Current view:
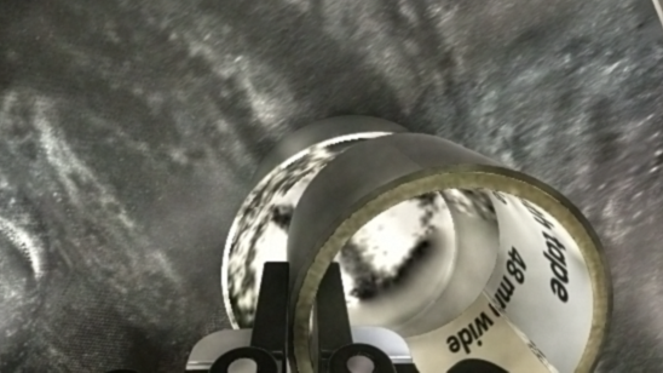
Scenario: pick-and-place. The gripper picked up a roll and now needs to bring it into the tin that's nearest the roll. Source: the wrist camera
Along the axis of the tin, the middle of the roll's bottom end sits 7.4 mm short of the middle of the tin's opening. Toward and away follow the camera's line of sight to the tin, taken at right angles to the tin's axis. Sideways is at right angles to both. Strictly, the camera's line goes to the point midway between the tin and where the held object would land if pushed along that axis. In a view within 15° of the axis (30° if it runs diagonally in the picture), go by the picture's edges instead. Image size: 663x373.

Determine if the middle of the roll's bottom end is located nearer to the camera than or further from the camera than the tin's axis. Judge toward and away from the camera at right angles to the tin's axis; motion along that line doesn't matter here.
Nearer

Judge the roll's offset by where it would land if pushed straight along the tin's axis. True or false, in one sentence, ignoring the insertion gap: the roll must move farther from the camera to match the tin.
True, it must move farther from the camera.

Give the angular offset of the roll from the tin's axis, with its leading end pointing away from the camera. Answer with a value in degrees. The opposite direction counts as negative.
0.4
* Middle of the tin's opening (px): (371, 276)
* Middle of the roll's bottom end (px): (402, 247)
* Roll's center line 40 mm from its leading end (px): (442, 308)
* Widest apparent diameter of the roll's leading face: 230 px
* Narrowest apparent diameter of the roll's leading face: 211 px
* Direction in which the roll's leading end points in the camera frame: [-0.10, -0.20, 0.98]
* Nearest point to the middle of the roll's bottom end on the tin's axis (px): (375, 286)
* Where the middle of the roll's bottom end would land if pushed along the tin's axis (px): (398, 238)
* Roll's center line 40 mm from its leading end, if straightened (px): (440, 310)
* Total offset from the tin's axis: 19.1 mm
